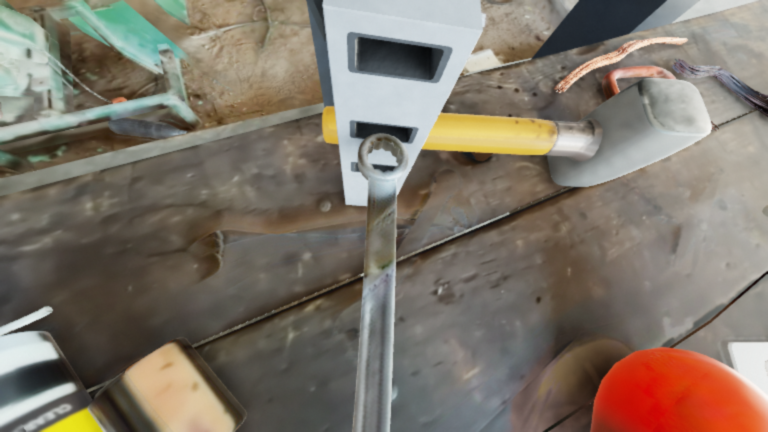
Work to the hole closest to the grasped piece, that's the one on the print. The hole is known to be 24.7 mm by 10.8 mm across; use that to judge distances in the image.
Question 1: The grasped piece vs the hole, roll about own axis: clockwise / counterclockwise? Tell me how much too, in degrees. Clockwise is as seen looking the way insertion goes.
clockwise, 1 deg

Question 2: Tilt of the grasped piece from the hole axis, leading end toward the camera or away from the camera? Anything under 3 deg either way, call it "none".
none

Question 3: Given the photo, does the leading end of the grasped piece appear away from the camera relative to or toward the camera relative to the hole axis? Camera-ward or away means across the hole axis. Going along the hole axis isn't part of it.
away

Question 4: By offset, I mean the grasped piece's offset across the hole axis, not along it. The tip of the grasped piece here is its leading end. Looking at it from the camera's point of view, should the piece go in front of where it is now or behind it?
front
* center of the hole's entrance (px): (383, 132)
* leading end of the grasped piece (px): (383, 137)
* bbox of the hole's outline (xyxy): [354, 122, 413, 142]
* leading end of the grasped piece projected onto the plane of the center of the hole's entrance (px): (383, 137)
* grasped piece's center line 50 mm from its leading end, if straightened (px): (378, 248)
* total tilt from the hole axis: 1 deg
